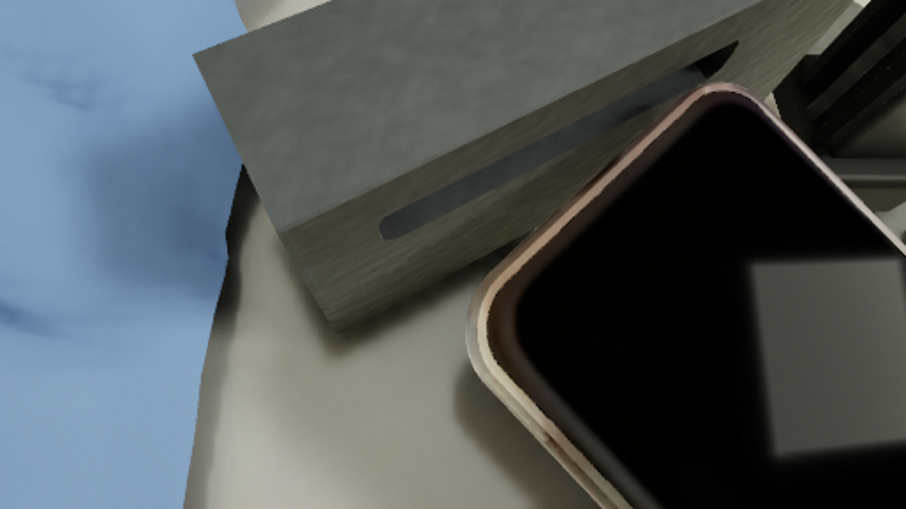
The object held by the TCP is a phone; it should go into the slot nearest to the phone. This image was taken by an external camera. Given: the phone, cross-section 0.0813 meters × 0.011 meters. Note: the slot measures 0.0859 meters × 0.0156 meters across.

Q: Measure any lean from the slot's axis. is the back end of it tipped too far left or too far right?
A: right

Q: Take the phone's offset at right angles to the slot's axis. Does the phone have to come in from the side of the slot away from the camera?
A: No

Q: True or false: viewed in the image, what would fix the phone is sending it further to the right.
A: True

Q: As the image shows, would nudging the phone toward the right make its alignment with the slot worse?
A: No

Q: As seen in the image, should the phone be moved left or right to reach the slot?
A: Right

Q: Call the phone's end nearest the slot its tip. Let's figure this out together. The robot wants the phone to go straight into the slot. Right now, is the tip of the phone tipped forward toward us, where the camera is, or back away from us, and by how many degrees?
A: Forward toward us, 12 degrees.

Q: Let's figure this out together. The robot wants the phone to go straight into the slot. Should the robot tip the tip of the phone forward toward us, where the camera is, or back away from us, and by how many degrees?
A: Back away from us, 12 degrees.

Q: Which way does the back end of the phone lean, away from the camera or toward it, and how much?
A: Away from the camera, 12 degrees.
